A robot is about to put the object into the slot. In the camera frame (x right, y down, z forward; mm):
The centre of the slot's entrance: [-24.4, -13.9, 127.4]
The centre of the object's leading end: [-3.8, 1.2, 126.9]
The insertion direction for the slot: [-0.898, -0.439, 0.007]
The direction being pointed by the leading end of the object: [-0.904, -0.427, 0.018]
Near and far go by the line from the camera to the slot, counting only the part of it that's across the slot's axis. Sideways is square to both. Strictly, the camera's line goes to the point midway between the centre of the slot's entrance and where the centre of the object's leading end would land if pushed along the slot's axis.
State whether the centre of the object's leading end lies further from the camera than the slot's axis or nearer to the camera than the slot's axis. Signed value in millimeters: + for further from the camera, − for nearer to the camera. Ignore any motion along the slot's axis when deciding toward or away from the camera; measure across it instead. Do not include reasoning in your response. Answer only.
-0.3
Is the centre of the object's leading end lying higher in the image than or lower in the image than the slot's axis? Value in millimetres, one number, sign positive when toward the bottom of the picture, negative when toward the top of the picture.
+4.5
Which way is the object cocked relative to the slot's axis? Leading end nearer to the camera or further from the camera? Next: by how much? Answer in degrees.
further, 1°
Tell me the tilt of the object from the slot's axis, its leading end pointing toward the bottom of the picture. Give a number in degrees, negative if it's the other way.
+1
